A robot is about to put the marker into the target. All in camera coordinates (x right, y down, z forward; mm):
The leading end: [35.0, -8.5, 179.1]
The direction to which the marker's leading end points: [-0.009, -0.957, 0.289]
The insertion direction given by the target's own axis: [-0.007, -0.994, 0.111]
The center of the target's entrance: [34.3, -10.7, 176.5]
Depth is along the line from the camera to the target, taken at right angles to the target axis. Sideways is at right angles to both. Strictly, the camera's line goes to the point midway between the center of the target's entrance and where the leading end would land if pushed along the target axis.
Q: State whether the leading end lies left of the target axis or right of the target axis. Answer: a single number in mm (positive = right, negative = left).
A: +0.2

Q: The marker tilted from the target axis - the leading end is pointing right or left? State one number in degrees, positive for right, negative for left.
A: -2

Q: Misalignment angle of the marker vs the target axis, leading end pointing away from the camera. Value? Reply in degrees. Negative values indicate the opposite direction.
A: +10

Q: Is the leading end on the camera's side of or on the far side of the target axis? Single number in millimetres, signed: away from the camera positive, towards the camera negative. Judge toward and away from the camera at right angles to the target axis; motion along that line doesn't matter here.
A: +2.9
